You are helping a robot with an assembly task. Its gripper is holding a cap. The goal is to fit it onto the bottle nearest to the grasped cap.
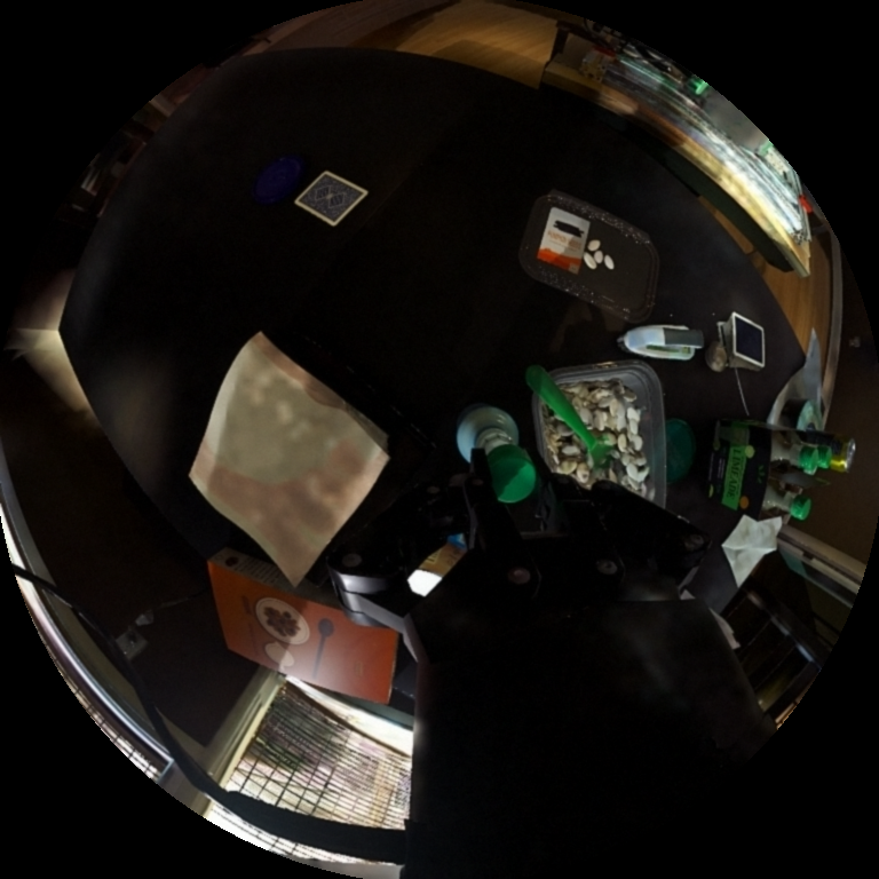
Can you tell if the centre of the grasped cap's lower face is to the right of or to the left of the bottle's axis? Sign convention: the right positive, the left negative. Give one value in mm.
2.5
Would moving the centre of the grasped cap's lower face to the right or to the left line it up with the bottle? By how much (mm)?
left, 2.5 mm
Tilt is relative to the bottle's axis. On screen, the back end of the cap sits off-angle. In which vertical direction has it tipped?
Down
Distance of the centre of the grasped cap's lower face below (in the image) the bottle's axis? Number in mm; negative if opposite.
4.1
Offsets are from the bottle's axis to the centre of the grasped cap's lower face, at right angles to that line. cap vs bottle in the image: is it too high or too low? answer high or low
low
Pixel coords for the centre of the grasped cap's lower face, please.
[506, 466]
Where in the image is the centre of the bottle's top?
[500, 455]
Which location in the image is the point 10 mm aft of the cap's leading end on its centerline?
[509, 473]
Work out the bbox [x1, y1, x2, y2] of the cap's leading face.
[483, 443, 528, 487]
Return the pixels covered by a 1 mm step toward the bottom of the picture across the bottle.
1.8
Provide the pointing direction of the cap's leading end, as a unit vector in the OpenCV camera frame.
[0.03, -0.30, 0.95]
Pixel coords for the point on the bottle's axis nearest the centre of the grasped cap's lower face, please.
[502, 458]
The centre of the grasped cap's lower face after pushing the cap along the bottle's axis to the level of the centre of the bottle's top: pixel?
[504, 463]
